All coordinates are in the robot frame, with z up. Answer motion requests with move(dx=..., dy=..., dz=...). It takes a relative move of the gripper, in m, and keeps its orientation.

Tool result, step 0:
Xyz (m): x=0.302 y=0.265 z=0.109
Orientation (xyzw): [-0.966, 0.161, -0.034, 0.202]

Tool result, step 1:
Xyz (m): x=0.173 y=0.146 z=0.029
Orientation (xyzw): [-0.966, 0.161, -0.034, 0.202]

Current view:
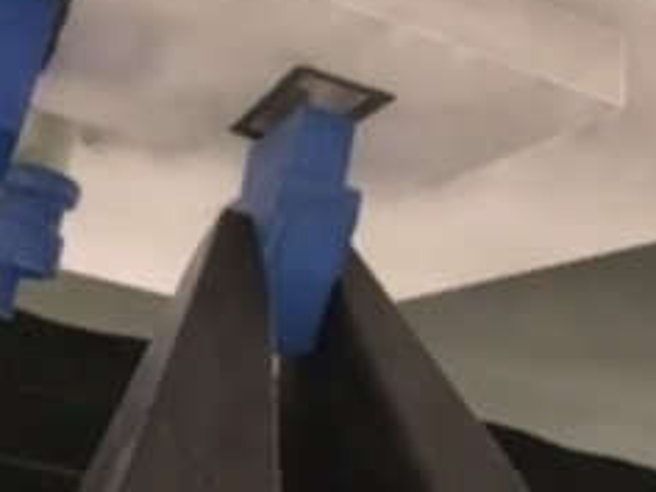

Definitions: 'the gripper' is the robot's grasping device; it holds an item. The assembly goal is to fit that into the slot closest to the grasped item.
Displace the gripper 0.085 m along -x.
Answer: move(dx=-0.085, dy=0.000, dz=0.000)
